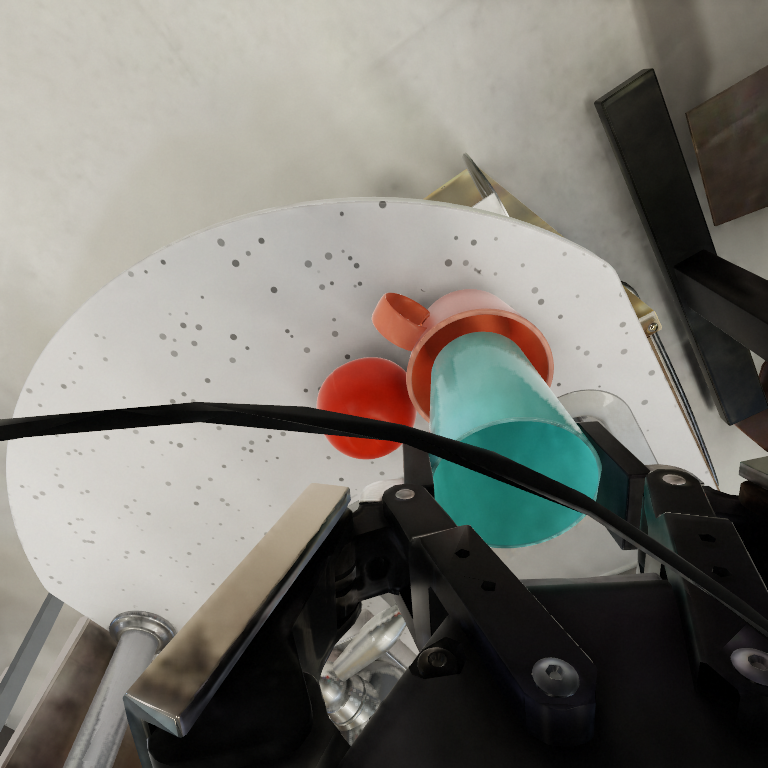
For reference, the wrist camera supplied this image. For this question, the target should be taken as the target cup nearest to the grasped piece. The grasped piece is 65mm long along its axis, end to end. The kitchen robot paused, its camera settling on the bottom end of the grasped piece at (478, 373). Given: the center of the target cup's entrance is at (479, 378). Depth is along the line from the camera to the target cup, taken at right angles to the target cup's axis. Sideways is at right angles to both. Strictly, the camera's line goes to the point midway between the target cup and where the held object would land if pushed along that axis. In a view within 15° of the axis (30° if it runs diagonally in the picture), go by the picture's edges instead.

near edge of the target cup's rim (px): (460, 318)
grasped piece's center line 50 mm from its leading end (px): (502, 454)
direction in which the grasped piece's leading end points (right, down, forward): [0.01, -0.52, 0.86]
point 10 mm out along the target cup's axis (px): (483, 391)
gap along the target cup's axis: 2.0 mm
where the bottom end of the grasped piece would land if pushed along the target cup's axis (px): (477, 370)

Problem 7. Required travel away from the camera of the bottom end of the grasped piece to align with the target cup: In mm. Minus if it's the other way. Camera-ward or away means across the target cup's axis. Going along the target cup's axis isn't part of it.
+3.6

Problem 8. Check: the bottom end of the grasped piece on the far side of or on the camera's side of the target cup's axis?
camera's side

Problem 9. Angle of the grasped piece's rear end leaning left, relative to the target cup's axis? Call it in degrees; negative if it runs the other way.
+1
